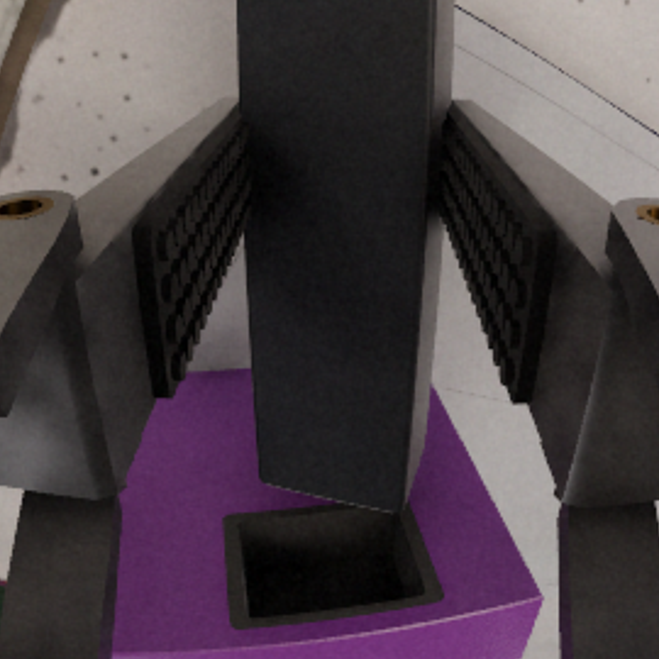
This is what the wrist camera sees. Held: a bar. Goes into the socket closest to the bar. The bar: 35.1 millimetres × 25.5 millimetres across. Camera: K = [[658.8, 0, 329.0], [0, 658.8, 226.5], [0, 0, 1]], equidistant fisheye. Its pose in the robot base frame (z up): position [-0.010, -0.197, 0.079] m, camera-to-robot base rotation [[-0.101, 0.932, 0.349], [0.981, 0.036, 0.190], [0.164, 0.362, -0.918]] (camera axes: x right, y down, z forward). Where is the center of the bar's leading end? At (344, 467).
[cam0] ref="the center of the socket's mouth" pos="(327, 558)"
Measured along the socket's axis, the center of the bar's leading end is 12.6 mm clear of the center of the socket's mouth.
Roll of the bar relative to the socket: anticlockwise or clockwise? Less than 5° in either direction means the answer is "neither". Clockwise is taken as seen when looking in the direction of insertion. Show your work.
Across its leading end, its midline runs from (277, 452) to (414, 480)
Matched to the socket, that would run from (272, 474) to (413, 458)
So it's rolled about 28° clockwise
Answer: clockwise
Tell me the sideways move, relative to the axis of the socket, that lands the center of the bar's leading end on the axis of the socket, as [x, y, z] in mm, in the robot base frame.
[0.8, -7.2, 17.9]
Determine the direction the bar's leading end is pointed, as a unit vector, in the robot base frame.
[1.00, 0.10, 0.01]
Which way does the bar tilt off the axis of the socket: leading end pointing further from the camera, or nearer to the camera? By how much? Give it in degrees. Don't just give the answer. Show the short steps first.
Leading end at (344, 467)
50 mm back along its center line: (347, 283)
If it were straight, that would be at (345, 285)
The difference has a component of 1.3 px further from the camera
At about 2.17 px/mm, that's 1.3 / 2.17 = 0.6 mm
Its tail end leans asin(0.6 / 50) = 1° that way, so its leading end points nearer to the camera
Answer: nearer, 1°
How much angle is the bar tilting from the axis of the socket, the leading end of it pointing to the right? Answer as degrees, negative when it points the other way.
0
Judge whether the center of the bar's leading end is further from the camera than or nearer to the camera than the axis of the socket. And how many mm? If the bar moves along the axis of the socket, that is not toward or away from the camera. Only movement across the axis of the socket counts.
further, 18.9 mm
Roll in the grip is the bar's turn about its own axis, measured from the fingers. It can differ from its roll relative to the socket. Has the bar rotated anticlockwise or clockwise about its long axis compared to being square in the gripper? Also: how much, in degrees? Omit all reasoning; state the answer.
clockwise, 16°
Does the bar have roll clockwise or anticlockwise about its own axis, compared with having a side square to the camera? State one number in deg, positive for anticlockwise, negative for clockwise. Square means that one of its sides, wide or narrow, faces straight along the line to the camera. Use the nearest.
-16
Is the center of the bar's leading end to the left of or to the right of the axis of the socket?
right
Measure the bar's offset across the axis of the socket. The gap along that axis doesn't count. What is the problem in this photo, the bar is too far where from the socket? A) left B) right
B
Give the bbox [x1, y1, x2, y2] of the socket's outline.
[237, 503, 427, 618]
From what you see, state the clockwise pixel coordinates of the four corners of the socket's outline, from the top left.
(237, 521), (395, 503), (427, 594), (246, 618)
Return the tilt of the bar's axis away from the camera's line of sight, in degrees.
48°
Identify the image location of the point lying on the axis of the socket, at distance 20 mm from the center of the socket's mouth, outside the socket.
(326, 500)
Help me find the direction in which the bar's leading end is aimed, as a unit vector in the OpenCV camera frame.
[0.00, 0.93, 0.36]
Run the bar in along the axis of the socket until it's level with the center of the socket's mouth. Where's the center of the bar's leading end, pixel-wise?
(343, 502)
